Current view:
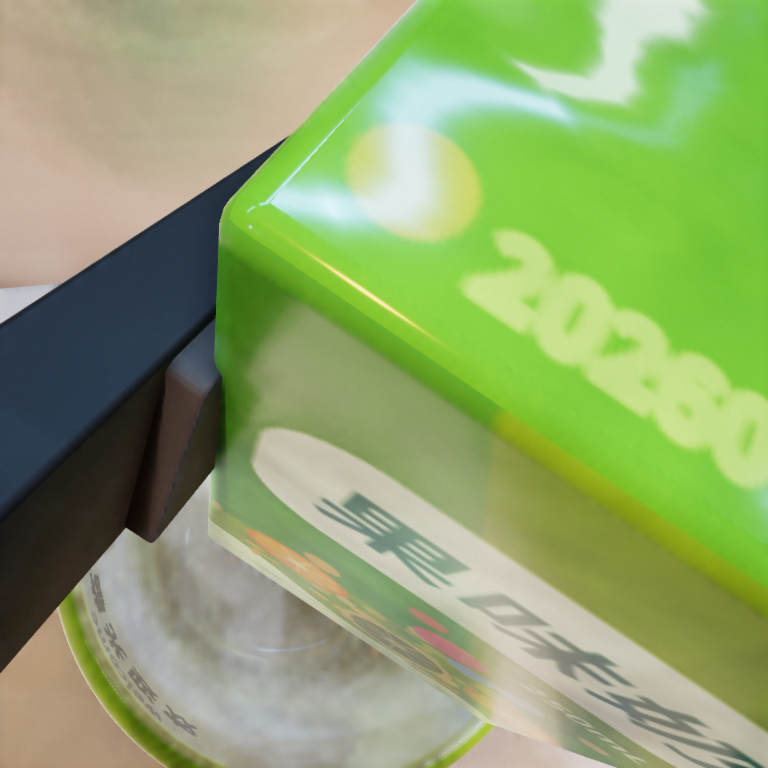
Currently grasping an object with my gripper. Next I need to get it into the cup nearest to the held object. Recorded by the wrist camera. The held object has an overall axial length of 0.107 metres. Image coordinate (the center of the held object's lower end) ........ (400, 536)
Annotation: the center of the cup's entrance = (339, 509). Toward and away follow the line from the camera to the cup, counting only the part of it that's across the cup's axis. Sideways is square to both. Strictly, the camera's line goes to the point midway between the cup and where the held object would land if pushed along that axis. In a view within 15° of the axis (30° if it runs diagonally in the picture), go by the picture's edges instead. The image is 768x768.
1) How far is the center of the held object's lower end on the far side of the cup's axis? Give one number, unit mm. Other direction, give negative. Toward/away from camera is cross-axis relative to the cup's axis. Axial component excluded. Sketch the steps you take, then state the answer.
Leading end at (400, 536), cup at (339, 509)
Gap along the axis ≈ 8.7 mm
Pushed straight in, it lands at (386, 542)
Its miss has a component of 27.0 px away from the camera
Scale that way ≈ 4.45 px/mm
Offset = 27.0 / 4.45 = 6.1 mm
Answer: 6.1

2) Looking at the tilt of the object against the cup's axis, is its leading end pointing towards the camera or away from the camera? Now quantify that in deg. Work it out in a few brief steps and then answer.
Leading end at (400, 536)
50 mm back along its center line: (502, 490)
If it were straight, that would be at (527, 482)
The difference has a component of 25.3 px towards the camera
At about 6.3 px/mm, that's 25.3 / 6.3 = 4.0 mm
Its rear end leans asin(4.0 / 50) = 5° that way, so its leading end points away from the camera
Answer: 5° away

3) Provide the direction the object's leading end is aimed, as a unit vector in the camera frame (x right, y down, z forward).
[-0.25, 0.33, 0.91]

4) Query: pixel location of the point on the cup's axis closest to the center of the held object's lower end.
(350, 501)
